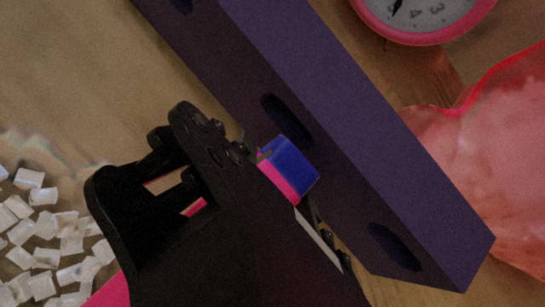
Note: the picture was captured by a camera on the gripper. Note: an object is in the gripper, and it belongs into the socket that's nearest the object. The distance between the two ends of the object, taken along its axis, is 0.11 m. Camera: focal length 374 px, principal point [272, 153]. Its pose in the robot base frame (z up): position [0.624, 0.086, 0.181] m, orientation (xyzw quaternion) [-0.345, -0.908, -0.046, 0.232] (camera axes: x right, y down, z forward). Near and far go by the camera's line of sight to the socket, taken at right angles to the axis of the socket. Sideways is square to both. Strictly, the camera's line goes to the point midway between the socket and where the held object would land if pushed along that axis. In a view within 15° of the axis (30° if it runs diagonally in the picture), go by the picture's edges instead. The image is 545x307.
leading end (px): [299, 156]
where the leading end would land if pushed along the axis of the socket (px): [309, 145]
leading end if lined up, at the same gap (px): [276, 132]
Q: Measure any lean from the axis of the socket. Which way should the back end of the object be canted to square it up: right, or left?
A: It should be canted right.
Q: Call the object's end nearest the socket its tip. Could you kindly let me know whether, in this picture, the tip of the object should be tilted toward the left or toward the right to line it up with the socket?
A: The tip should be tilted toward the left.
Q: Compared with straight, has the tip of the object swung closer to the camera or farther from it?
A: closer
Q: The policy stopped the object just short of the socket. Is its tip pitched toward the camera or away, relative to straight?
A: Its tip is pitched toward the camera.
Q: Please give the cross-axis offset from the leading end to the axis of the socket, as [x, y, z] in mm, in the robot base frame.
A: [0.0, -12.3, -3.4]
